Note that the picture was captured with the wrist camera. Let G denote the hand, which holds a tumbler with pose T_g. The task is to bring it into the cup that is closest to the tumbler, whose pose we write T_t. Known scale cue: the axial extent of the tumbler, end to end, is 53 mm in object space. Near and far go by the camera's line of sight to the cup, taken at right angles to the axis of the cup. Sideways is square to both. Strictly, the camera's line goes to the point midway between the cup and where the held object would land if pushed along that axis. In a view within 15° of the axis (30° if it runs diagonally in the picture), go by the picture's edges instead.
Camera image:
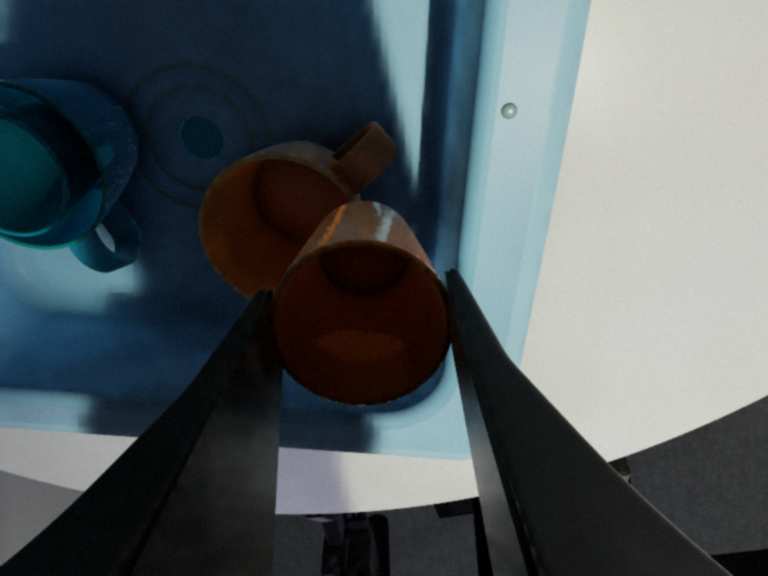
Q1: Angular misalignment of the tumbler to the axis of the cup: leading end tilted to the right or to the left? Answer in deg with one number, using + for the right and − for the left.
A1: -2
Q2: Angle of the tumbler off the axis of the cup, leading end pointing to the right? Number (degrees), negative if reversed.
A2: -2
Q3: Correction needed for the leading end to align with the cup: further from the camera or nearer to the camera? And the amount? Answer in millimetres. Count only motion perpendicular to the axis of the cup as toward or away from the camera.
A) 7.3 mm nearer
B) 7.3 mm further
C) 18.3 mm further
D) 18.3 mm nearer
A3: C
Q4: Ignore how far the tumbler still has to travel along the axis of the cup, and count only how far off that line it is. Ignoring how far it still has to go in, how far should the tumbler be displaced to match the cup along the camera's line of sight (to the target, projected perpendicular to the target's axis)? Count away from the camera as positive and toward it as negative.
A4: +18.3 mm
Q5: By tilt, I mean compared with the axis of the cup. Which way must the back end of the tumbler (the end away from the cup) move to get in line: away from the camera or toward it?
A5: Away from the camera
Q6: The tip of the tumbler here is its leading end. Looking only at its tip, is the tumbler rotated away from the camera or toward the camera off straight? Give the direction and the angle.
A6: Away from the camera, 8°
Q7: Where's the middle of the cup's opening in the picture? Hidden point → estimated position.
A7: (281, 237)
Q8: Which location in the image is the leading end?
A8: (364, 248)
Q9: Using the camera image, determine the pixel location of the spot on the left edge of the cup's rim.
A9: (204, 208)
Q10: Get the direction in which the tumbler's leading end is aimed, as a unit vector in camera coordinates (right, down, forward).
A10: [-0.02, -0.40, 0.92]
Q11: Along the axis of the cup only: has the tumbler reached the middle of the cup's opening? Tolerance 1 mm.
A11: no
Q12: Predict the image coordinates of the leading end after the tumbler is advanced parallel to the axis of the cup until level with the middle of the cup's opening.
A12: (370, 219)
